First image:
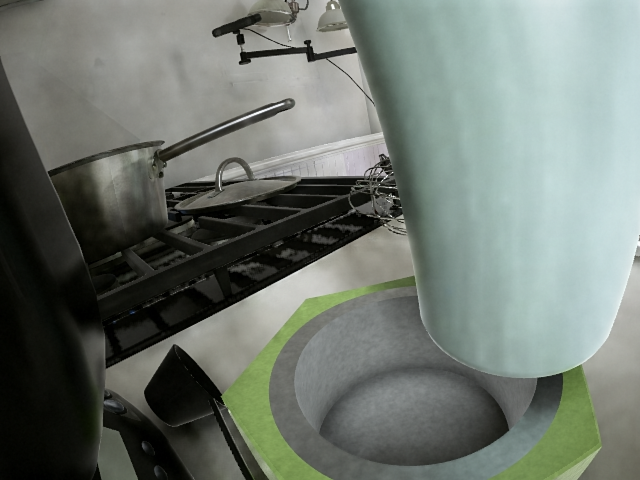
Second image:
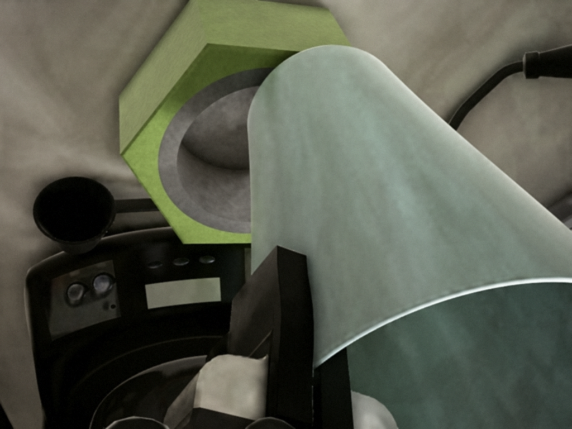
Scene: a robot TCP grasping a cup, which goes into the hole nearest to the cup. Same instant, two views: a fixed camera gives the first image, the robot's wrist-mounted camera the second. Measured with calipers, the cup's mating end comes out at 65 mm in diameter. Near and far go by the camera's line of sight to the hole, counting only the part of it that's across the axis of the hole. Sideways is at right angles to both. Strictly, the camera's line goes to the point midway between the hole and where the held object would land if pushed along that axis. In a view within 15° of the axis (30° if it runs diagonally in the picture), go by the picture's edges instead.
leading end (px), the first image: (515, 316)
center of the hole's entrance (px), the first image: (415, 358)
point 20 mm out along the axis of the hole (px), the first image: (414, 297)
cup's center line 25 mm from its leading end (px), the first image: (522, 234)
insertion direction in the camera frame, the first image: [0.17, 0.93, 0.33]
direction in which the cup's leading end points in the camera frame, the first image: [0.16, 0.95, 0.27]
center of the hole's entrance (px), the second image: (262, 160)
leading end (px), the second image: (322, 114)
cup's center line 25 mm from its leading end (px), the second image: (339, 151)
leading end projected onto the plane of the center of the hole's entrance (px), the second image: (319, 106)
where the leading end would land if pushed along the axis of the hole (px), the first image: (513, 331)
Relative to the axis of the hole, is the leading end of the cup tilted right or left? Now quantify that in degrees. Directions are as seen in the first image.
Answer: 1° right
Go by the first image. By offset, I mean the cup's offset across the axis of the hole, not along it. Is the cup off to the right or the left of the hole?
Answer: It's off to the right.
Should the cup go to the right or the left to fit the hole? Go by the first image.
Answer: It should go to the left.
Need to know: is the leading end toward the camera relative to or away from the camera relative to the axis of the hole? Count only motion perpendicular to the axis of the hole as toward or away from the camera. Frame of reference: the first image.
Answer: away
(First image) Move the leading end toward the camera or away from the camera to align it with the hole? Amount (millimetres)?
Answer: 14.9 mm toward
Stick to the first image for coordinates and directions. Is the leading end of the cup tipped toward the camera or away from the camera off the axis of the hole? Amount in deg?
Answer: 3° toward
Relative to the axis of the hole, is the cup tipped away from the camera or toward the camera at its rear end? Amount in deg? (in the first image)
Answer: 3° away
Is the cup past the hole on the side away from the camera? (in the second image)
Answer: No
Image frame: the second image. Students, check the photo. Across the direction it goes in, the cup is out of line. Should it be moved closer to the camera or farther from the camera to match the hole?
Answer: Farther
